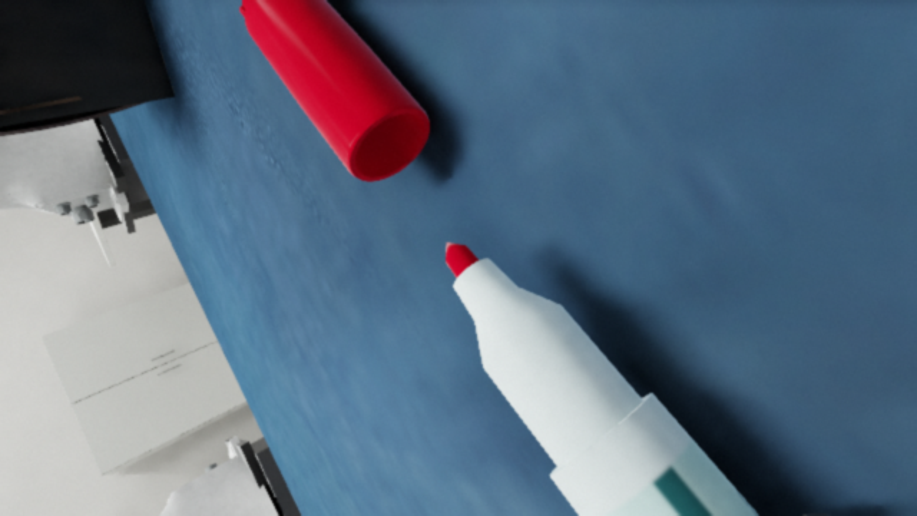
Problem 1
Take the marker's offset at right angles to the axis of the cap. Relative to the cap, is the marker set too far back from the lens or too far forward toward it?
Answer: Too far forward toward the lens, 4.3 mm.
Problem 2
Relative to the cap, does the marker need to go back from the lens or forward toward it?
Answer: Back from the lens, 4.3 mm.
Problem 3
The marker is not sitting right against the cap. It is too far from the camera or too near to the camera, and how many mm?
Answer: Too near to the camera, by 4.3 mm.
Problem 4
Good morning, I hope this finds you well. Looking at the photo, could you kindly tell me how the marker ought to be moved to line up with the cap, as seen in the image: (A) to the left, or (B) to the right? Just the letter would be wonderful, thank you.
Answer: B
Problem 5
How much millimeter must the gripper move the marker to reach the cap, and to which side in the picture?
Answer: 2.6 mm to the right
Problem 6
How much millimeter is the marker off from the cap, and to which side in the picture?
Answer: 2.6 mm to the left
